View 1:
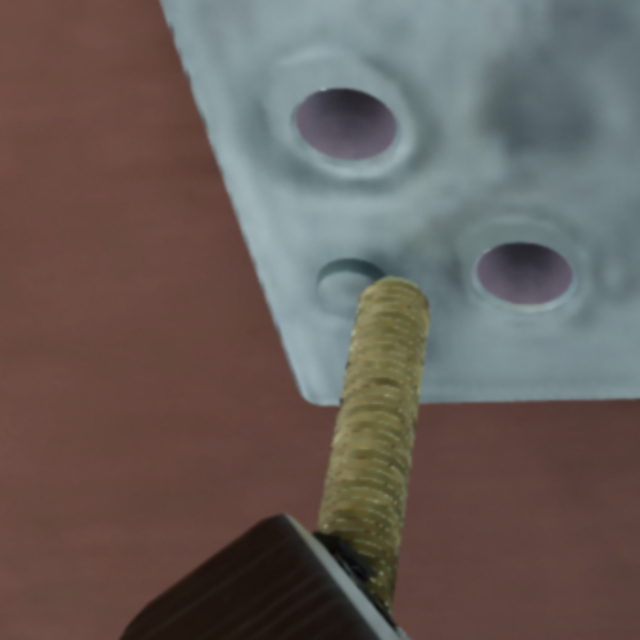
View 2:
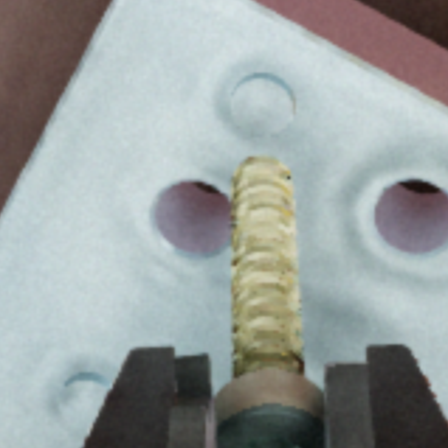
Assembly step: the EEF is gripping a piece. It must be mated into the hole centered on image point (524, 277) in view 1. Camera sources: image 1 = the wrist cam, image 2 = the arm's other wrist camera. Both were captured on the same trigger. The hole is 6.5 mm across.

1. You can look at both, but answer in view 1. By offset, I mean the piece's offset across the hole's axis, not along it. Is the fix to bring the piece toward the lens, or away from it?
Away from the lens, 0.6 mm.
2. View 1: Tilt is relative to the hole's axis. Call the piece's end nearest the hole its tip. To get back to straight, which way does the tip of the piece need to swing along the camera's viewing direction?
Toward the camera
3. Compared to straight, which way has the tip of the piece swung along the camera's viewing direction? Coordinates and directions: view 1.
Away from the camera
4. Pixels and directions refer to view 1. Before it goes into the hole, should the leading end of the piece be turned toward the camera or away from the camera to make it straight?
toward
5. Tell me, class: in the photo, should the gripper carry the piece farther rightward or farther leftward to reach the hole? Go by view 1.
It should carry it farther rightward.
